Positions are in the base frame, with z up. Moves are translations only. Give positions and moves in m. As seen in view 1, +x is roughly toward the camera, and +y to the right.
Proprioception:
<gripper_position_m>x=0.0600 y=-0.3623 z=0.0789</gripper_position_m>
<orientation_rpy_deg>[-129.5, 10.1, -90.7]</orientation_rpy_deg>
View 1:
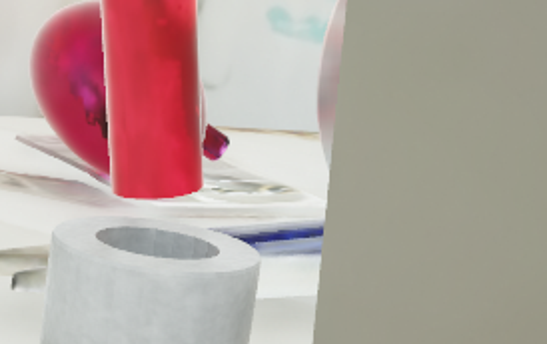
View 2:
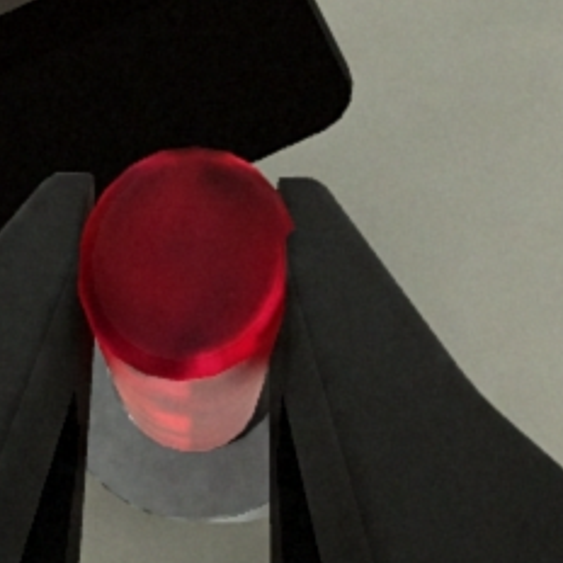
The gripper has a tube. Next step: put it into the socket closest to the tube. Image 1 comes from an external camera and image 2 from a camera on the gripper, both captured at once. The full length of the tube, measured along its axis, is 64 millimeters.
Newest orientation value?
[-129.5, 10.1, -90.7]

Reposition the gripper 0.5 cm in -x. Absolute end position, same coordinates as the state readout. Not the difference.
x=0.0550 y=-0.3623 z=0.0789

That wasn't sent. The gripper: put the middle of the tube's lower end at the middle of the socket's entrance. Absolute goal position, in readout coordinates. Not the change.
x=0.0630 y=-0.3615 z=0.0720
